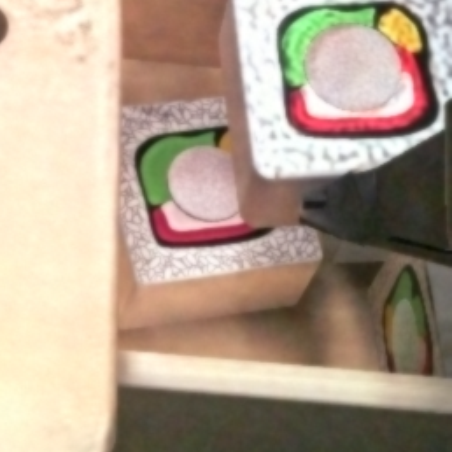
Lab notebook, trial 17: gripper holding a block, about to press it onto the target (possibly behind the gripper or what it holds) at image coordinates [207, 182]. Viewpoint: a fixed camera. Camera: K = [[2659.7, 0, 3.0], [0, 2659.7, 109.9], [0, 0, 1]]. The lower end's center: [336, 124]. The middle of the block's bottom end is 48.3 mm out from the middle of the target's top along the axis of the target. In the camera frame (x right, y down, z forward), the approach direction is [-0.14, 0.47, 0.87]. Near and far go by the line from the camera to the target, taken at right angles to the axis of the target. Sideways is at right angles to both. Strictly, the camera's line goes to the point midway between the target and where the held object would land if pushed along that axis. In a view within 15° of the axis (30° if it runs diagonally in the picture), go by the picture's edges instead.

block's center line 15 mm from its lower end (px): [348, 86]
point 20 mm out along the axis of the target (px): [230, 132]
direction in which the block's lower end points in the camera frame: [-0.02, 0.42, 0.91]
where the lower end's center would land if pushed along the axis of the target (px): [271, 246]
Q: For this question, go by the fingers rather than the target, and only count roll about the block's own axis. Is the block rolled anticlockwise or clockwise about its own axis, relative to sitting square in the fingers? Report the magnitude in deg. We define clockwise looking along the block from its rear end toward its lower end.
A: 6 deg anticlockwise
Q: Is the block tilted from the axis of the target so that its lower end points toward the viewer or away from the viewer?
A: away
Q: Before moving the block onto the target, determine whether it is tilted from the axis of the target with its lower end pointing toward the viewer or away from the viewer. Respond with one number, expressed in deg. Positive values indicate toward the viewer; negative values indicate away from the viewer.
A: -6
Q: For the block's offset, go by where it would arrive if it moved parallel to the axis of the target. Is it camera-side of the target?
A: Yes.
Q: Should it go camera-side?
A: No.
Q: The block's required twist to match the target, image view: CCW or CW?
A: CCW
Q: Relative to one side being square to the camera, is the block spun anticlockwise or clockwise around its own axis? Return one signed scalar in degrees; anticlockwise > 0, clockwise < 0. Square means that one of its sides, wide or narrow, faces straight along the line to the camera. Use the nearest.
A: 23
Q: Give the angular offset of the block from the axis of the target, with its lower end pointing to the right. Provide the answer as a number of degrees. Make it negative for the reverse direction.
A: 5
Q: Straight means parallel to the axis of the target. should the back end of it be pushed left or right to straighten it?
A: right
